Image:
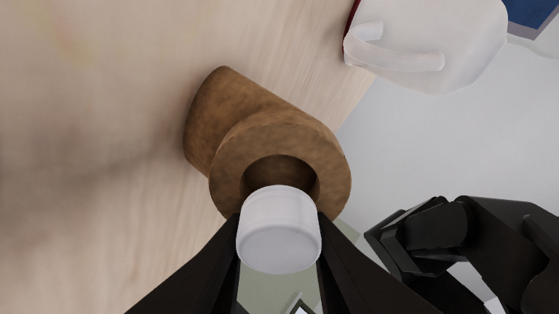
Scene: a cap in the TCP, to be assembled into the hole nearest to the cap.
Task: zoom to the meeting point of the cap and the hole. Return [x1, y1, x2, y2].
[190, 90, 370, 270]
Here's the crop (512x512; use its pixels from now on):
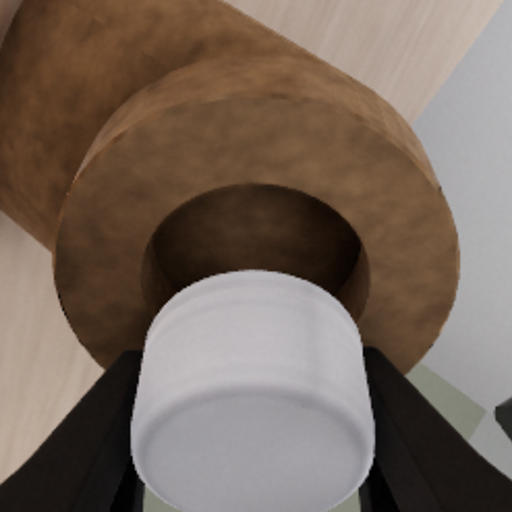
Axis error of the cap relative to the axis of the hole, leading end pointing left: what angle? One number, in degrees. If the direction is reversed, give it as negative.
1
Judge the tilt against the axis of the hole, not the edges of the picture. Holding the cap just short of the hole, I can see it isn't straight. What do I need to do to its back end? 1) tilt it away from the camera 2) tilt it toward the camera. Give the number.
2
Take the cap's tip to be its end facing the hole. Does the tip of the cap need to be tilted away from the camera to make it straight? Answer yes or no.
yes
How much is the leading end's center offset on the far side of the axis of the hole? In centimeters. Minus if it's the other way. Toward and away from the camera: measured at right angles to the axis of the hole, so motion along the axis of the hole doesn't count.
0.9
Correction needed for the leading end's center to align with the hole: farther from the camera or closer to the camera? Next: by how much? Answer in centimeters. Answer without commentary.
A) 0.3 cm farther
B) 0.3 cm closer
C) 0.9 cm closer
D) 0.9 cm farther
C
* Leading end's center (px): x=253, y=341
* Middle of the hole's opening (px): x=255, y=284
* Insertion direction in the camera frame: [0.02, -0.48, 0.88]
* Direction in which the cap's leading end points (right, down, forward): [0.00, -0.57, 0.82]
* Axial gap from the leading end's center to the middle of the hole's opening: 0.2 cm
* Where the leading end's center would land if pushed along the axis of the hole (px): x=253, y=330
